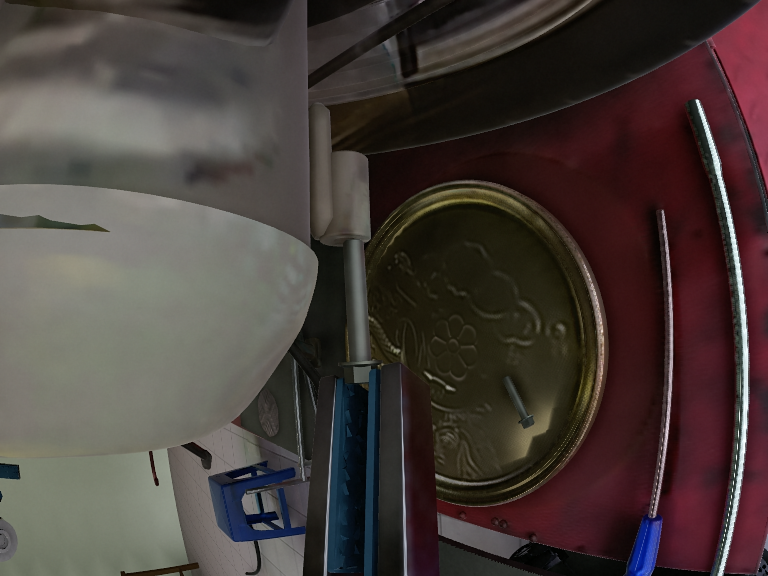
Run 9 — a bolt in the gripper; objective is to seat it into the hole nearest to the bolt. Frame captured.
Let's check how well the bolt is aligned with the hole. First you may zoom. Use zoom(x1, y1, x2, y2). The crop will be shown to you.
zoom(300, 190, 460, 350)
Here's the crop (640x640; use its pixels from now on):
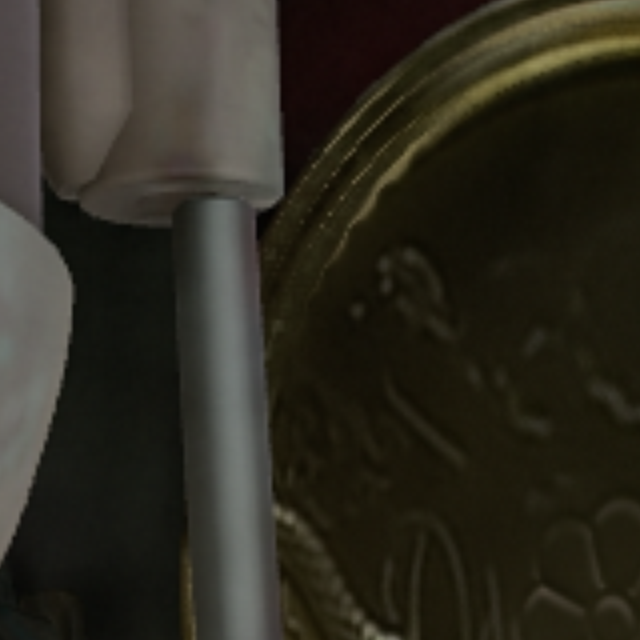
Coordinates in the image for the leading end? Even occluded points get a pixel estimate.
[212, 205]
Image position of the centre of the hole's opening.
[180, 203]
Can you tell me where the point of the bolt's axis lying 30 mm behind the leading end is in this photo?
[237, 627]
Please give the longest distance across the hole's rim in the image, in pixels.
88 px
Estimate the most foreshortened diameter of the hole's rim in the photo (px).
22 px
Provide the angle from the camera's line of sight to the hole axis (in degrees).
76°
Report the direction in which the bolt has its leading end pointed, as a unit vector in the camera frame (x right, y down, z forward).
[-0.07, -0.98, 0.21]
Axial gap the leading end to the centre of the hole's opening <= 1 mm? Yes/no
Yes
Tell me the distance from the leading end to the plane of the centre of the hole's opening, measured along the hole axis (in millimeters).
0.9 mm
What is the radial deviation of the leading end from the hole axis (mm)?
3.7 mm
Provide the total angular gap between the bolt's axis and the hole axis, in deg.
5°
